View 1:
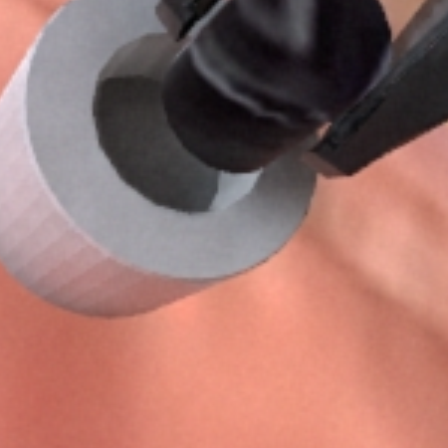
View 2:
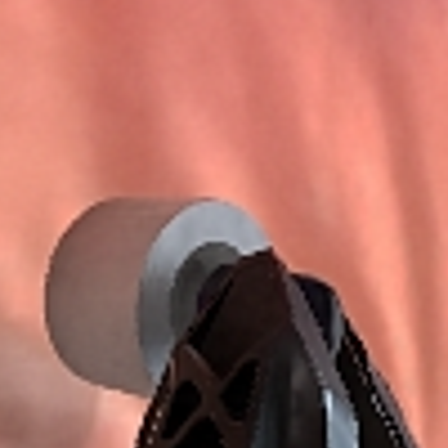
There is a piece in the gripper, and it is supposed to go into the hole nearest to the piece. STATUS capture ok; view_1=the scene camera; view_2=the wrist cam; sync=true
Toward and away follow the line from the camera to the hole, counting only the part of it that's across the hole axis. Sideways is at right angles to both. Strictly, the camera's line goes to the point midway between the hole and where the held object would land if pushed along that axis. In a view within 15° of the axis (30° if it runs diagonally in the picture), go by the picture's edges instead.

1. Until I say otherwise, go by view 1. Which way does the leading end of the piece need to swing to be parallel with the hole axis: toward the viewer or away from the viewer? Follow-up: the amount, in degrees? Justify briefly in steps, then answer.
If it were straight, the piece would be seen about 36° from end-on
It's seen about 38° from end-on
Its rear end leans 38 - 36 = 2° away from the viewer, so its leading end points toward the viewer
Answer: away, 2°

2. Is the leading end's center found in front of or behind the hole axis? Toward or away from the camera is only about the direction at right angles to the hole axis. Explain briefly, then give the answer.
View 1: leading end at (227, 107), hole at (185, 120)
View 2: leading end at (227, 307), hole at (214, 302)
Let g be the gap along the axis, d the offset away from view 1's camera, and s the offset downward in view 1
s ≈ 1.7 mm
In view 1 it looks 4.2 mm out along the axis: 0.54 g + 0.84 d - 0.01 s = 4.2
In view 2 it looks 2.3 mm out along the axis: 0.71 g - 0.34 d - 0.62 s = 2.3
Solving: g = 5.5 mm, d = 1.5 mm
Answer: behind
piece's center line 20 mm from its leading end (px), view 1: (340, 9)
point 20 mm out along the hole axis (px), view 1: (280, 40)
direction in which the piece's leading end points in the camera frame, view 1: [-0.48, 0.34, 0.81]
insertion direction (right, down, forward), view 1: [-0.47, 0.29, 0.84]
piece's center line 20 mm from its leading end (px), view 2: (324, 329)
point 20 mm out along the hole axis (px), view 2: (305, 315)
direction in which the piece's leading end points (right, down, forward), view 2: [-0.69, 0.03, 0.72]
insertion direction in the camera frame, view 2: [-0.70, 0.09, 0.71]
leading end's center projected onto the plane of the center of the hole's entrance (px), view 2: (204, 304)
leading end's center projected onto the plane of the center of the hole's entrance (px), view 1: (204, 125)
